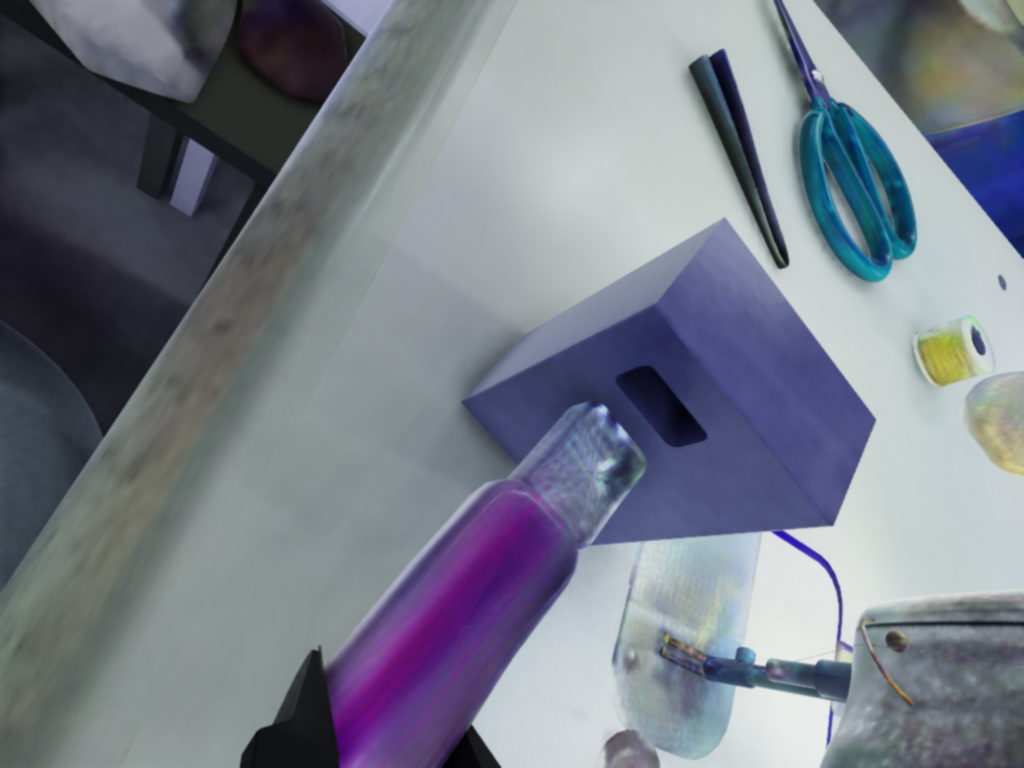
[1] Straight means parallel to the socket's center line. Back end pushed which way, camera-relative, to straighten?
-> Toward the camera.
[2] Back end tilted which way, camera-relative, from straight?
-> Away from the camera.
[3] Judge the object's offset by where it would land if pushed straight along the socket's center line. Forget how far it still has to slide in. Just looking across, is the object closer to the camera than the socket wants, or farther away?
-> farther away
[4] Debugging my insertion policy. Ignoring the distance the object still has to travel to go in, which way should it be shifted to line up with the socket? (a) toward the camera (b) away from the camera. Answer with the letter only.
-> a
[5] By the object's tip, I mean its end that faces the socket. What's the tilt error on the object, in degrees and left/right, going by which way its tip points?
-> 2° right
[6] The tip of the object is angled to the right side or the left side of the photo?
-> It is angled to the right side.
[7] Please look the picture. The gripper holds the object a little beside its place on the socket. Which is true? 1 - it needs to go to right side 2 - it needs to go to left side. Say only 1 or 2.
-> 1
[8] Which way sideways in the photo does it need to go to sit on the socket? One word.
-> right
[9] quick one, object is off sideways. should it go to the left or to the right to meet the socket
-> to the right
